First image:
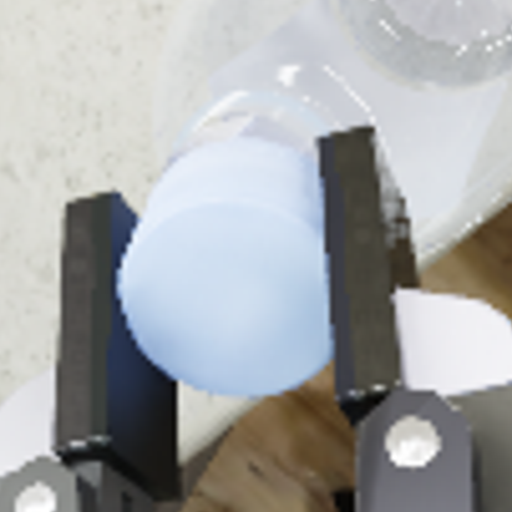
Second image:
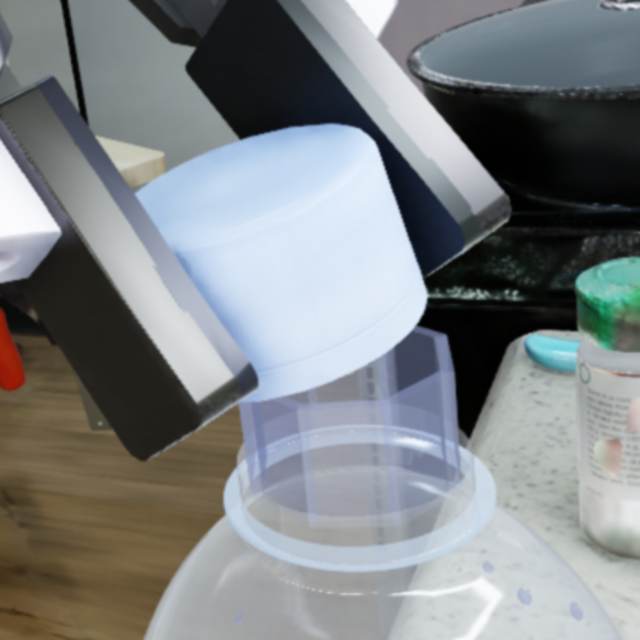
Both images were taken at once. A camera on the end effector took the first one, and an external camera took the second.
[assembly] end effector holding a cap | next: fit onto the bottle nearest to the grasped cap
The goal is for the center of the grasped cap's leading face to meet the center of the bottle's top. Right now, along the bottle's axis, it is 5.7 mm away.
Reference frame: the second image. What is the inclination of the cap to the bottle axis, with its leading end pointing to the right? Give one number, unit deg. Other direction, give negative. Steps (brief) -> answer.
Leading end at [288, 329]
10 mm back along its center line: [259, 251]
If it were straight, that would be at [278, 246]
The difference has a component of 19.5 px to the left
At about 9.53 px/mm, that's 19.5 / 9.53 = 2.0 mm
Its rear end leans asin(2.0 / 10) = 12° that way, so its leading end points to the right
Answer: 12
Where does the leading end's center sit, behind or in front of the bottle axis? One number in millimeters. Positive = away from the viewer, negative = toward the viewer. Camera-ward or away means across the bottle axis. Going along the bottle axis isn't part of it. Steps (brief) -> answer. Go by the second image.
The second image: leading end at [288, 329], bottle at [341, 359]
The first image: leading end at [249, 237], bottle at [222, 221]
Let g be the gap along the axis, d the offset away from the second image's camera, and s the offset to the right in the second image
s ≈ -5.4 mm
In the second image it looks 3.7 mm out along the axis: 0.9 g + 0.44 d + 0.01 s = 3.7
In the first image it looks -0.9 mm out along the axis: 0.5 g + 0.83 d + 0.24 s = -0.9
Solving: g = 5.6 mm, d = -2.9 mm
Answer: -2.9
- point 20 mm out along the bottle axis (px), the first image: [170, 278]
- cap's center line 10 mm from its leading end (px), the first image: [240, 271]
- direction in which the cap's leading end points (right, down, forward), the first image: [0.16, -0.42, 0.90]
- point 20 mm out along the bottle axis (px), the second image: [325, 193]
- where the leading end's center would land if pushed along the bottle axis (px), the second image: [293, 375]
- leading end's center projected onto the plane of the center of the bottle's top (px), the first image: [262, 222]
